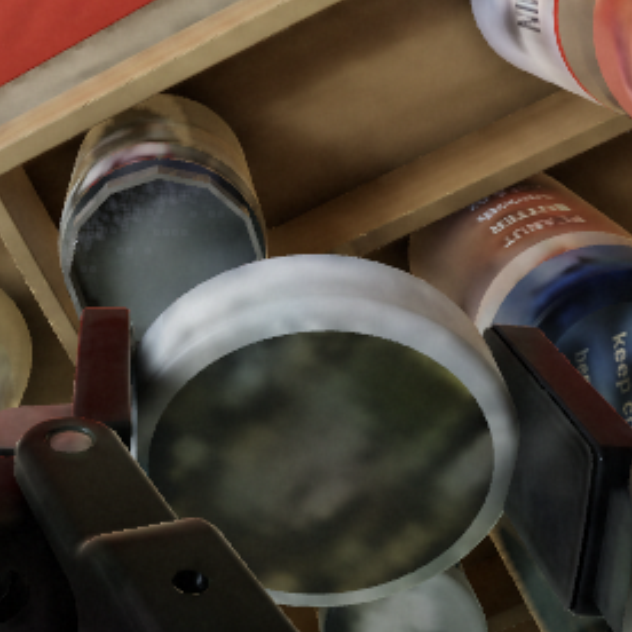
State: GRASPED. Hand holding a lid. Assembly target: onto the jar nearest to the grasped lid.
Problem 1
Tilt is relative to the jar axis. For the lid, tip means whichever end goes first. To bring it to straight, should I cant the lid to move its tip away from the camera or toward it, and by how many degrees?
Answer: Tip away from the camera, 14°
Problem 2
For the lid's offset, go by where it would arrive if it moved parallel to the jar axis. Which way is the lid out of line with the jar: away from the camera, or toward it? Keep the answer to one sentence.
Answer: It is out of line toward the camera.
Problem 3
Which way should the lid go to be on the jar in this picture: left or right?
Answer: left
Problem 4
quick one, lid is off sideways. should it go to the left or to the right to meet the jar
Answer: to the left
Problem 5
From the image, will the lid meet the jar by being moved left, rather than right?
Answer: Yes
